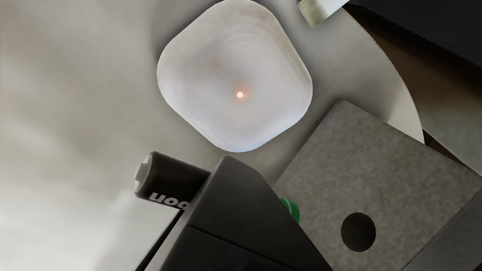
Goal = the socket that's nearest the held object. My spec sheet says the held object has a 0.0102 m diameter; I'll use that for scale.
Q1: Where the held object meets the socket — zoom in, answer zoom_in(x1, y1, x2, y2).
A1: zoom_in(210, 101, 380, 271)
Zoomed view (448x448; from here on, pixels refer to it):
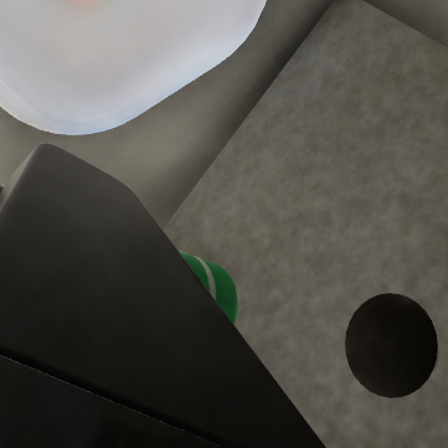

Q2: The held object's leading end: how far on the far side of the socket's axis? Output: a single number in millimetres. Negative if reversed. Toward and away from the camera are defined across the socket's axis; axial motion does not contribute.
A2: 0.8

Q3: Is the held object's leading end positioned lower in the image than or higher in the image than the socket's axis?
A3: Lower

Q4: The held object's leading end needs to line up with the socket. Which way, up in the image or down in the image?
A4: Up
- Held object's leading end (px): [205, 310]
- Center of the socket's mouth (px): [388, 344]
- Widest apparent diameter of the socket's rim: 104 px
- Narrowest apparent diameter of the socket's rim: 92 px
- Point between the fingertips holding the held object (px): [33, 207]
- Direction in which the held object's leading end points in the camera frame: [0.79, 0.37, 0.49]
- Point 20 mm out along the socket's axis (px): [289, 307]
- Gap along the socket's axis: 31.8 mm
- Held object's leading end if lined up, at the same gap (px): [219, 281]
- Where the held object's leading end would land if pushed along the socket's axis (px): [377, 367]
